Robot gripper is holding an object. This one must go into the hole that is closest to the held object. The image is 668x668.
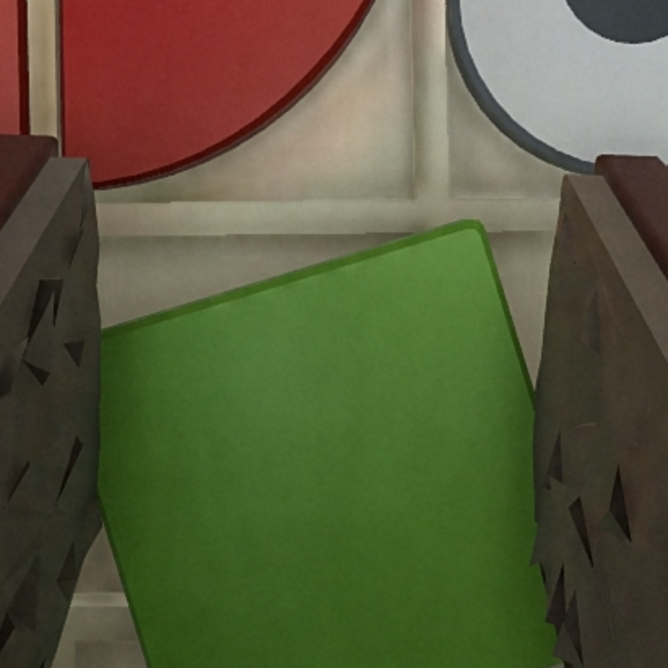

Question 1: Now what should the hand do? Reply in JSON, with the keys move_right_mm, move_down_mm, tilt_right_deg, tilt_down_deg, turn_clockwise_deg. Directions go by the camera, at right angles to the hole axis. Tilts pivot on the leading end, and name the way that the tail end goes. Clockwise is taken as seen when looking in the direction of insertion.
{"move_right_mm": -6.7, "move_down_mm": -1.7, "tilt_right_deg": -1, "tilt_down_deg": -1, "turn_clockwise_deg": 16}

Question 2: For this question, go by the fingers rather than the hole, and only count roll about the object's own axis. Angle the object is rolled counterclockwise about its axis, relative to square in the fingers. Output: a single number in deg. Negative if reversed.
19

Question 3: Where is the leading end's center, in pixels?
(330, 482)

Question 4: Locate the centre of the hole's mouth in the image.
(240, 419)

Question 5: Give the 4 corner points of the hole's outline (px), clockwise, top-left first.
(57, 235), (419, 230), (425, 605), (60, 609)

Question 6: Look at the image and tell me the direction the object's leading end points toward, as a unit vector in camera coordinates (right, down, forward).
[0.00, 0.01, 1.00]

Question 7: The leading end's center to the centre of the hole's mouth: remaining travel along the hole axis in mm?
Can't tell exactly from nearly end-on: about 5 to 16 mm. A look from the side would settle it.

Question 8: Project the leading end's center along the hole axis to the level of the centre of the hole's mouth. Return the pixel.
(332, 444)
